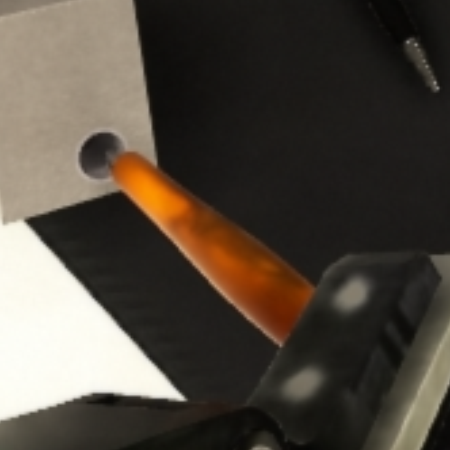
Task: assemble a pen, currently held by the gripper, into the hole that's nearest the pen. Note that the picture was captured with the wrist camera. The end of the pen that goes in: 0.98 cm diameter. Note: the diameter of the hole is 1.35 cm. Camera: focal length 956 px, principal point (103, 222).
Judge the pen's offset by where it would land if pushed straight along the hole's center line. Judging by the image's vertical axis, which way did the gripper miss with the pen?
Up

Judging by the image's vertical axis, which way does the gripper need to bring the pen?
Down

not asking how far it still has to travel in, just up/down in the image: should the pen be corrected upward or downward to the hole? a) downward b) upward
a

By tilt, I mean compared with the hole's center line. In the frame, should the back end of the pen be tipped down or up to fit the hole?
down

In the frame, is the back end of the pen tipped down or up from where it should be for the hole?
up

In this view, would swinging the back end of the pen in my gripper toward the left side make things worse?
Yes

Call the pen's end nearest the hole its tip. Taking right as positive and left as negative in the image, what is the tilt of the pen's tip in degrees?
4°
